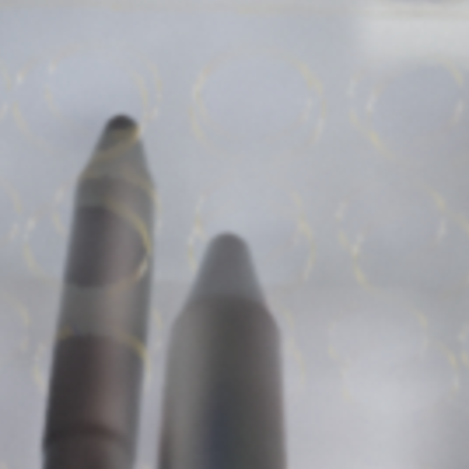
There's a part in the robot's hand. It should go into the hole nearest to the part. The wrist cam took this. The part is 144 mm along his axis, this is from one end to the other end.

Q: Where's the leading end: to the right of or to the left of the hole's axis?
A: left
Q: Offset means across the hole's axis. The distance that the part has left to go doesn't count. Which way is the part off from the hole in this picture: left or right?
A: left
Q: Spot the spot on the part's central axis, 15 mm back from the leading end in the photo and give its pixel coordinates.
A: (224, 354)
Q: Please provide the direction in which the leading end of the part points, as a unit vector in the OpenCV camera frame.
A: [0.02, -0.78, 0.62]
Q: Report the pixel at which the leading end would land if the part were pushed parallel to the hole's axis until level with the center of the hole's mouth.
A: (230, 134)
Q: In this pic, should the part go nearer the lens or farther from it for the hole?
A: Nearer
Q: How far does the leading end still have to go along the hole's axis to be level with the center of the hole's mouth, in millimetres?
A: 16.8 mm
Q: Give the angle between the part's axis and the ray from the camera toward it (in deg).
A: 39.4
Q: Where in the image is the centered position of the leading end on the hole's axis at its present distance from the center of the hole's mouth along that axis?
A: (256, 222)
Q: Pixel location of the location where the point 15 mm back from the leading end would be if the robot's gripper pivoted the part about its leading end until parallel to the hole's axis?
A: (224, 351)
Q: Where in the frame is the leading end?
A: (227, 242)
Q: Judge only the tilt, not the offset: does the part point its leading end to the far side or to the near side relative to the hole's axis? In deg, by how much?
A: 1.3° to the near side
